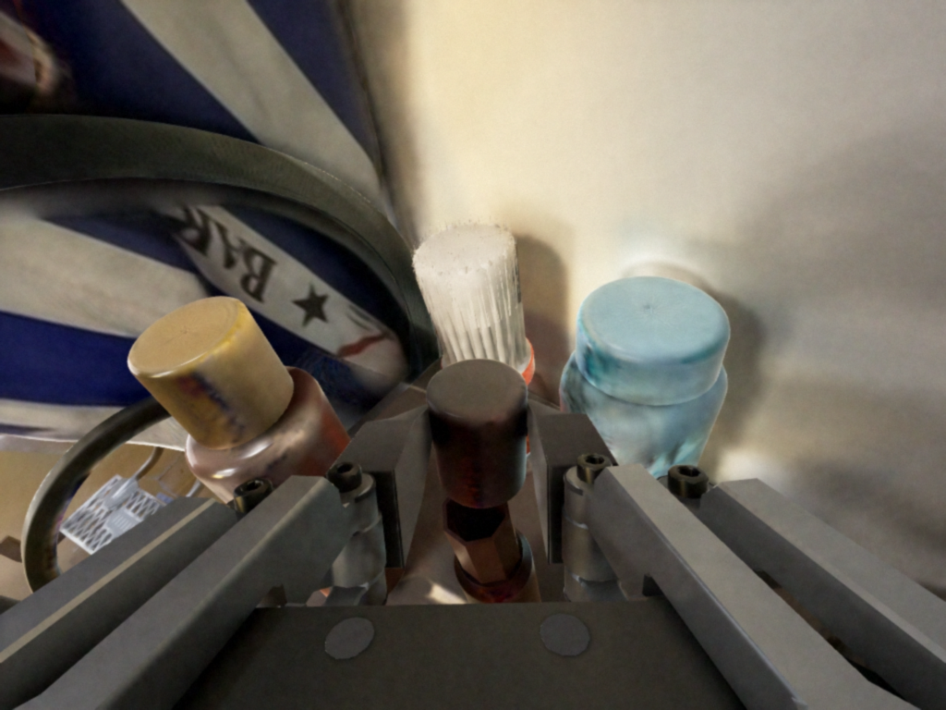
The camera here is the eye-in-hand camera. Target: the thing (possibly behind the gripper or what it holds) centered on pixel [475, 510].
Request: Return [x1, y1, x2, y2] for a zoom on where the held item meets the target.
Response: [360, 340, 590, 570]
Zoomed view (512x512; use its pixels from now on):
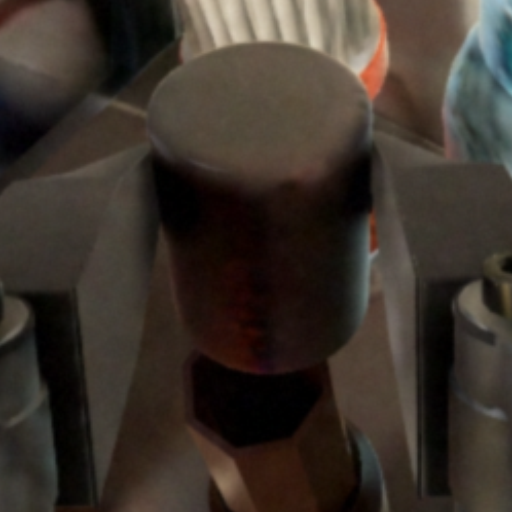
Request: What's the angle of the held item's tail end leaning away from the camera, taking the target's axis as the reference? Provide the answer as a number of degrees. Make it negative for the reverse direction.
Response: 7
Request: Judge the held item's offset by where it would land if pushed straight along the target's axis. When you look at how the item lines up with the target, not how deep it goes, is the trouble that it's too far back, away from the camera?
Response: Yes
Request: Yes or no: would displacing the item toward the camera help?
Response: Yes
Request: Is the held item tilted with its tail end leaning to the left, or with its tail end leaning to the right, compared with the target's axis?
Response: Right
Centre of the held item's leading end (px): (271, 292)
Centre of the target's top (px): (255, 378)
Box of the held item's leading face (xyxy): [175, 221, 368, 375]
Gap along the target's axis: 0.0100 m
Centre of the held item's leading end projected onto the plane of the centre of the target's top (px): (281, 325)
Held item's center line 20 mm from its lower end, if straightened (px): (247, 213)
